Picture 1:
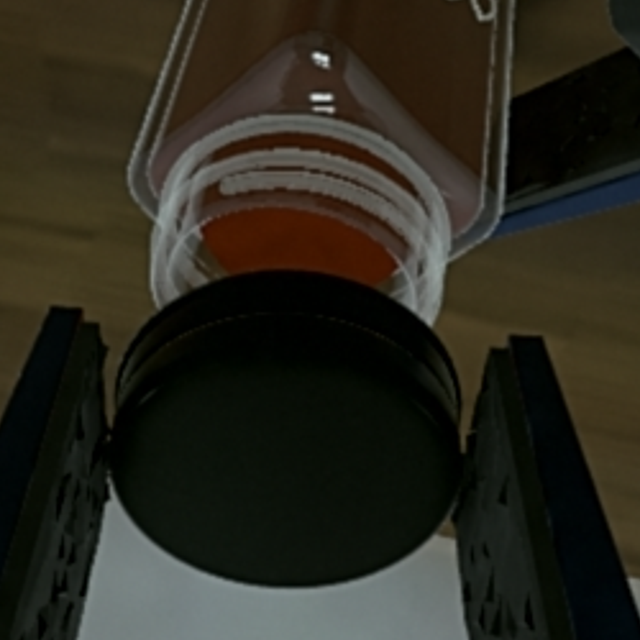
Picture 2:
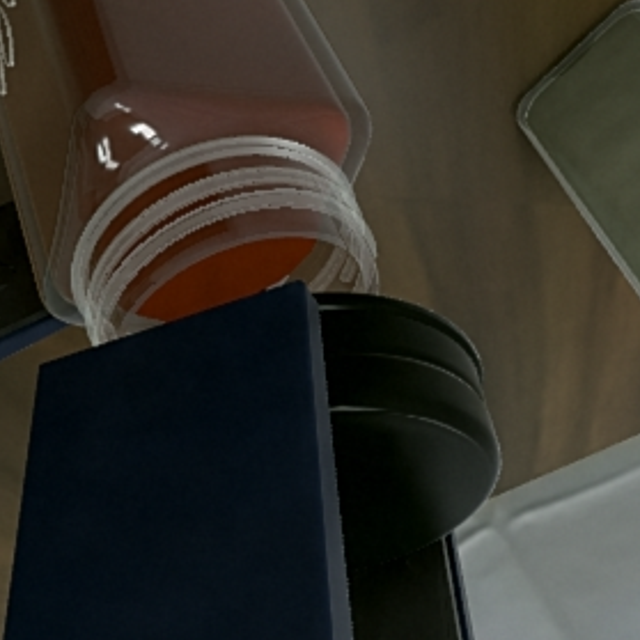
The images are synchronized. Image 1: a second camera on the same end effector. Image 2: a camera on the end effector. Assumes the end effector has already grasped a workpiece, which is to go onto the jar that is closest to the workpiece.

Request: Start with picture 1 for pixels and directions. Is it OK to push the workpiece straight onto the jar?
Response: Not yet. Swing the workpiece's back end 5° left and 11° away from the camera, pivoting on its leading end. Move the workpiece 2.3 mm left and 2.3 mm towards the camera. Then slide it straight on.
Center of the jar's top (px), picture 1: [287, 305]
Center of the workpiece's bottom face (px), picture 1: [286, 407]
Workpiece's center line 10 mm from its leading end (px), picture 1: [283, 467]
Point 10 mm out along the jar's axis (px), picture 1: [275, 365]
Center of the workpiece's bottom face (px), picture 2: [298, 410]
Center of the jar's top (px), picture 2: [247, 333]
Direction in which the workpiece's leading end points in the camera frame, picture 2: [-0.10, -0.85, 0.52]
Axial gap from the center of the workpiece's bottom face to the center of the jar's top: 14.3 mm
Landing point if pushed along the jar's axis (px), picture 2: [258, 316]
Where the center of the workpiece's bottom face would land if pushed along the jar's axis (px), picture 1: [302, 320]

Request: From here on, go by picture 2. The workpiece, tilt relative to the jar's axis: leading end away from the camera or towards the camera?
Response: Away

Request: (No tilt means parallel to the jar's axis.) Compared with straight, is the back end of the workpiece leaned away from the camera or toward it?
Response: Toward the camera
